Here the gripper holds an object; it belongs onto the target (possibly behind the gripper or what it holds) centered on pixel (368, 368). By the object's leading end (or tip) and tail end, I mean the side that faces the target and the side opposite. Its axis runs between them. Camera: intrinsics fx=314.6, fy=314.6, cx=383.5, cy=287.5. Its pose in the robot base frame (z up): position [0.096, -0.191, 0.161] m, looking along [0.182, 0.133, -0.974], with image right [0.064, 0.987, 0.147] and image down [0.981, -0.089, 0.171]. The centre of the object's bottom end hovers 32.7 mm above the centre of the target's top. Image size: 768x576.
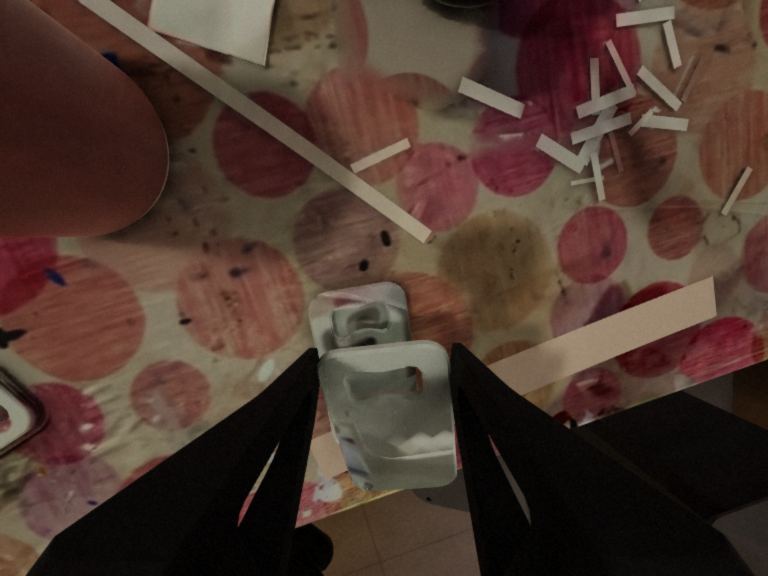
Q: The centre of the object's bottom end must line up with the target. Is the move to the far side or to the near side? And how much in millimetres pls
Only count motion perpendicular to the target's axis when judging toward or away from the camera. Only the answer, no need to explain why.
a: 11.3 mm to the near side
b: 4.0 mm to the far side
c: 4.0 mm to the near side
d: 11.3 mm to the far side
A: a
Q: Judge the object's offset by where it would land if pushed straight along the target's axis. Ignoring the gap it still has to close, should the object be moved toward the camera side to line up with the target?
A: Yes
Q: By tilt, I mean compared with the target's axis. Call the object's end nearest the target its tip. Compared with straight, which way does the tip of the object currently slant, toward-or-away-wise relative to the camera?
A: Toward the camera
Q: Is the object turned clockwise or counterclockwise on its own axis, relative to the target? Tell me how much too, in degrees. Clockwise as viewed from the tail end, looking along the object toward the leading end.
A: 1 degree counterclockwise
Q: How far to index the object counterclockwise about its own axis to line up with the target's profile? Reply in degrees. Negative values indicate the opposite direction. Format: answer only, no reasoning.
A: -1
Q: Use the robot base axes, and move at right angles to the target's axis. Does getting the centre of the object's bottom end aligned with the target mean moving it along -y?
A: yes
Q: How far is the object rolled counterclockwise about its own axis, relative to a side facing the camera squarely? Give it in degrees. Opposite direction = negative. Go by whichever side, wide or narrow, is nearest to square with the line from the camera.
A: 7
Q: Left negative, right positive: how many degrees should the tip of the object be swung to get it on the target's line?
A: -13°
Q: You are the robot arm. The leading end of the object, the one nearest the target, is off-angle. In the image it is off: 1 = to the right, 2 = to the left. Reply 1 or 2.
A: 1
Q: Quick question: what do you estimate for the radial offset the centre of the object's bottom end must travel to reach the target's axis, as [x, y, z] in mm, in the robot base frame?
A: [-10.3, -6.6, 0.0]
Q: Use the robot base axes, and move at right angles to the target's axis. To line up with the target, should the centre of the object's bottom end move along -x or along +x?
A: -x
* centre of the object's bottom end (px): (393, 421)
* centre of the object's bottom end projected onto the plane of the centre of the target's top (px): (382, 385)
